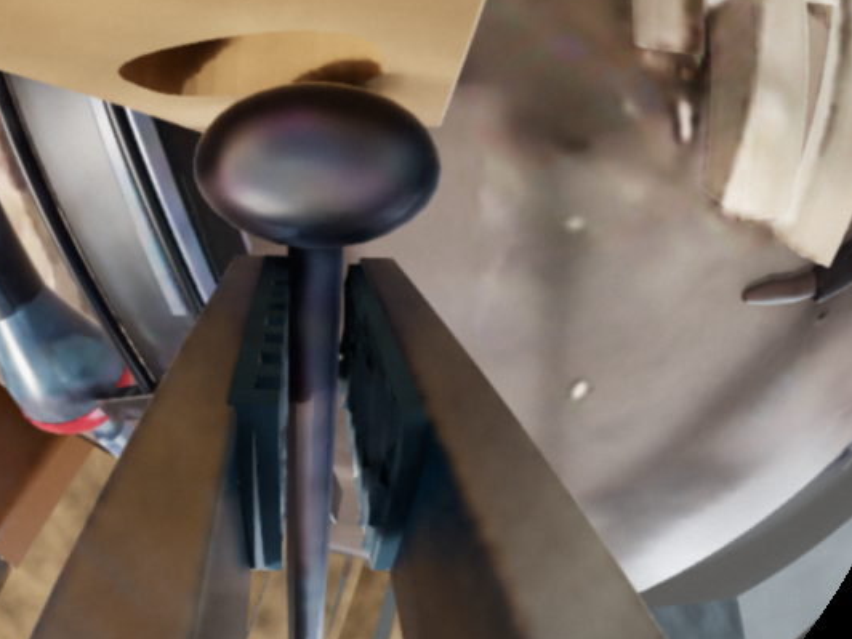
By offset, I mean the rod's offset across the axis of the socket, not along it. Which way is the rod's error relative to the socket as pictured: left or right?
Right
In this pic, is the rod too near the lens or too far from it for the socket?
Too far
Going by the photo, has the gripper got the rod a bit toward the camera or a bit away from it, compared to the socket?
A bit away from the camera, 5.4 mm.
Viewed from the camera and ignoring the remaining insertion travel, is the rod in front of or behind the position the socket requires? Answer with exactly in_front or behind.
behind
